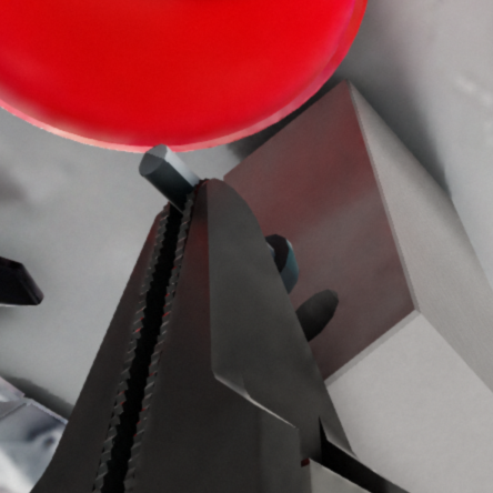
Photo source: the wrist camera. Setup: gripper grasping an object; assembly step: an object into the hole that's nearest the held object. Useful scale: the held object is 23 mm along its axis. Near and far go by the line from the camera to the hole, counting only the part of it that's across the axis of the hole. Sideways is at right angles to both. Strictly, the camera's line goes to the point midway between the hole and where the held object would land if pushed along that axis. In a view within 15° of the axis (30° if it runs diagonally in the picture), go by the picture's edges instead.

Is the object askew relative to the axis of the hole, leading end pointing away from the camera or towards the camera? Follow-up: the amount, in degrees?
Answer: Away, 11°

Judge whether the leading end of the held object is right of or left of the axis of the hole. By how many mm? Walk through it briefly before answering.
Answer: Leading end at [283, 283], hole at [310, 318]
Gap along the axis ≈ 5.2 mm
Pushed straight in, it lands at [313, 316]
Its miss has a component of 4.1 px right
Scale that way ≈ 9.41 px/mm
Offset = 4.1 / 9.41 = 0.4 mm
Final answer: Right, 0.4 mm
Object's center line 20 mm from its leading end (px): [162, 167]
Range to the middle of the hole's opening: 12.6 cm
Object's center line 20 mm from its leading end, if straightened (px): [160, 152]
